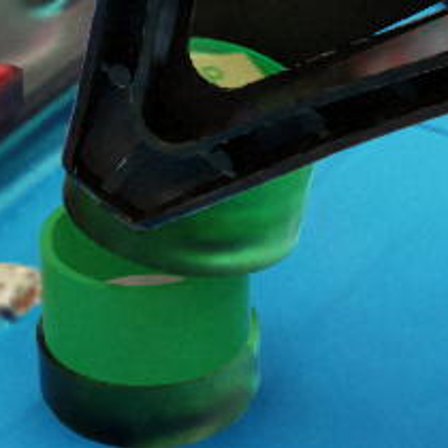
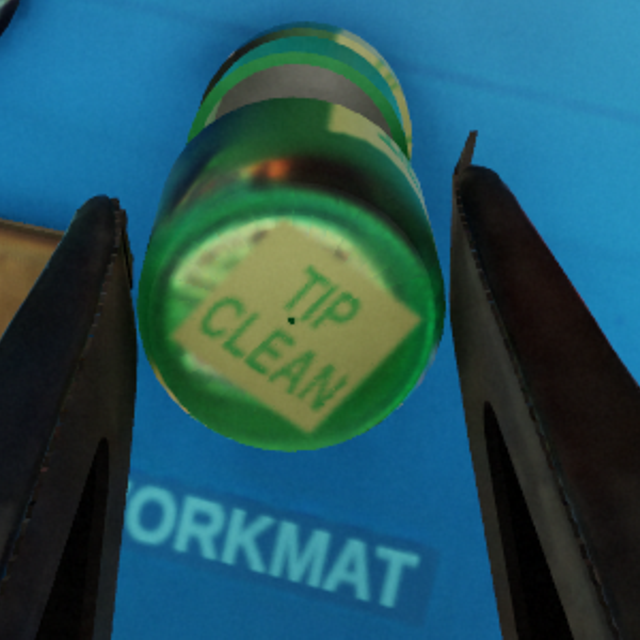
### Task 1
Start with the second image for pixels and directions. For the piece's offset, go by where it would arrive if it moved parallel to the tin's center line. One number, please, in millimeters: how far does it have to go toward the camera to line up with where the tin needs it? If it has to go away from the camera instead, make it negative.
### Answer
+5.1 mm
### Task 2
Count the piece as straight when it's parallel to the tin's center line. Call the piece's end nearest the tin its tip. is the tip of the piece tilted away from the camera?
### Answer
no
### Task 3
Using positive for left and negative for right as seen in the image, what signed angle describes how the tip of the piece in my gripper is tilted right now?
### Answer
6.2°
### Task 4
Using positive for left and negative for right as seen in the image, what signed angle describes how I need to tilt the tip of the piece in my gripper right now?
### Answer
-6.2°
